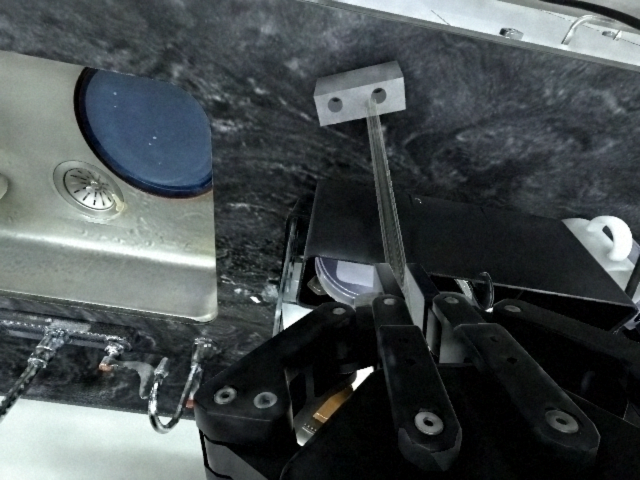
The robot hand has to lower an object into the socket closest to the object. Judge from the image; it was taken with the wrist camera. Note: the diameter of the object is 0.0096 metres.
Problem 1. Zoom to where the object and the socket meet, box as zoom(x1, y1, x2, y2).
zoom(320, 60, 420, 160)
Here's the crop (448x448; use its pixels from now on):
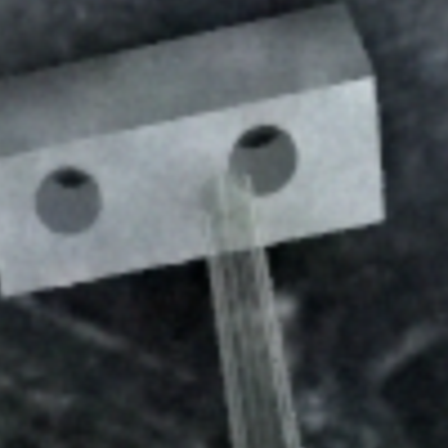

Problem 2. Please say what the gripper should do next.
Swing the object's rear end 7° toward the viewer, pivoting on its leading end. Move the object 7 mm to the right and 3 mm toward the viewer. Then push it straight in.
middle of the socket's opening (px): [263, 161]
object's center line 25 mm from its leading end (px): [237, 263]
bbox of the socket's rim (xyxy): [228, 124, 298, 196]
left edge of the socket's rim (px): [228, 170]
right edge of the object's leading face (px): [252, 186]
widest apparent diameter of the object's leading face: 56 px
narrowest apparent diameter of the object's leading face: 50 px
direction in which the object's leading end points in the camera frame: [0.02, -0.74, 0.67]
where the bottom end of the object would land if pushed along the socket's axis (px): [225, 186]
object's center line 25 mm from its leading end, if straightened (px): [234, 245]
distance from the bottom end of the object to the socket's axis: 8 mm
